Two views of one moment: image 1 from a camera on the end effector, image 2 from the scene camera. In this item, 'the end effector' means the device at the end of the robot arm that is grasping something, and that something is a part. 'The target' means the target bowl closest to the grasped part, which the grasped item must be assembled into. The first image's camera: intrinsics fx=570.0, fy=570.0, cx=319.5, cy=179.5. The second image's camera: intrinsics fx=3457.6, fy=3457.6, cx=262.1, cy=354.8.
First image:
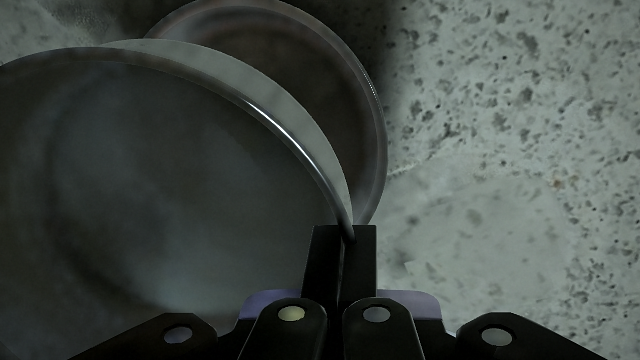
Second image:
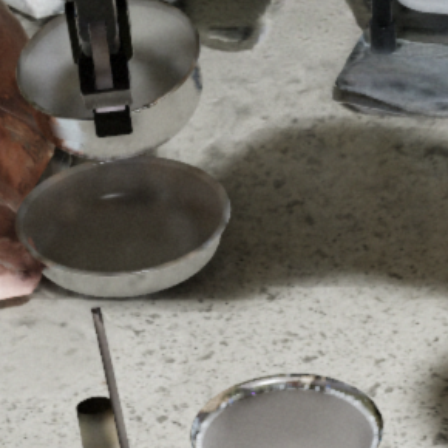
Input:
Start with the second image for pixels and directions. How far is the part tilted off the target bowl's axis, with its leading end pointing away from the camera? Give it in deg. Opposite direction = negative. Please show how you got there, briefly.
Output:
If it were straight, the part would be seen about 59° from end-on
It's seen about 51° from end-on
Its rear end leans 59 - 51 = 8° nearer to the camera, so its leading end points further from the camera
So: 8

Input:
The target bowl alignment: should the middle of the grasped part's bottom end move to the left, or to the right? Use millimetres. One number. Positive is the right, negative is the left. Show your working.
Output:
Leading end at [122, 110], target bowl at [122, 213]
Gap along the axis ≈ 84.7 mm
Pushed straight in, it lands at [134, 228]
Its miss has a component of 10.3 px to the right
Scale that way ≈ 1.62 px/mm
Offset = 10.3 / 1.62 = 6.4 mm
So: -6.4

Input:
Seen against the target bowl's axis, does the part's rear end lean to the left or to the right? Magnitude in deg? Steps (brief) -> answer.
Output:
Leading end at [122, 110]
10 mm back along its center line: [118, 98]
If it were straight, that would be at [120, 96]
The difference has a component of 2.0 px to the left
At about 1.67 px/mm, that's 2.0 / 1.67 = 1.2 mm
Its rear end leans asin(1.2 / 10) = 7° that way, so its leading end points to the right
So: left, 7 degrees

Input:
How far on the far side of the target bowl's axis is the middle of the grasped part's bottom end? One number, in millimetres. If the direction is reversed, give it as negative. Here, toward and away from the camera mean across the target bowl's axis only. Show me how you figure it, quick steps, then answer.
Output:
The second image: leading end at [122, 110], target bowl at [122, 213]
The first image: leading end at [188, 198], target bowl at [242, 147]
Let g be the gap along the axis, d the offset away from the second image's camera, and s the offset to the right in the second image
s ≈ 6.3 mm
In the second image it looks 61.1 mm out along the axis: 0.84 g + 0.55 d = 61.1
In the first image it looks 4.1 mm across the axis (down is positive): -0.52 d - 0.85 s = 4.1
Solving: g = 84.6 mm, d = -18.2 mm
So: -18.2
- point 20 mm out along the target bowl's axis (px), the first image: [224, 159]
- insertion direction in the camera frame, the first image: [0.27, -0.31, 0.91]
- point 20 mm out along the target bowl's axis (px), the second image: [119, 186]
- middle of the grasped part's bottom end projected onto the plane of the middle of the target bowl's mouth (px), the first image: [279, 134]
